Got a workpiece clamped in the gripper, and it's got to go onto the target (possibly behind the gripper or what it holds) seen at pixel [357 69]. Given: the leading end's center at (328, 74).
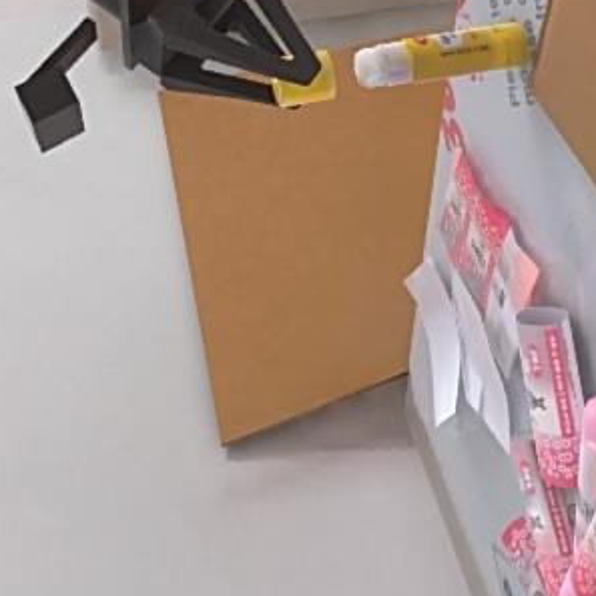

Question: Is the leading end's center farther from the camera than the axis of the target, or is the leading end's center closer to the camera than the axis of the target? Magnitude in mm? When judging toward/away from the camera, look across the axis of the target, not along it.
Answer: Hard to tell from this view: probably between 16.0 mm closer and 2.0 mm farther. A closer look or another angle would help.
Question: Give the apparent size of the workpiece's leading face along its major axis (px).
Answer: 49 px
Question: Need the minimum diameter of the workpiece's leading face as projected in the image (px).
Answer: 11 px
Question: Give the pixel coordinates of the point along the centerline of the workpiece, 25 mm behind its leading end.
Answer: (283, 82)
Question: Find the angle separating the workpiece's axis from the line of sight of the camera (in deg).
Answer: 76 degrees
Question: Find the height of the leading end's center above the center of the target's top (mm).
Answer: 16.8 mm
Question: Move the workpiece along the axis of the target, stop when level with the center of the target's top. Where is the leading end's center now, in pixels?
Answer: (358, 69)
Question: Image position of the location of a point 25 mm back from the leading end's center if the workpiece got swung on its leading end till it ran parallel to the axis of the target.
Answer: (283, 81)
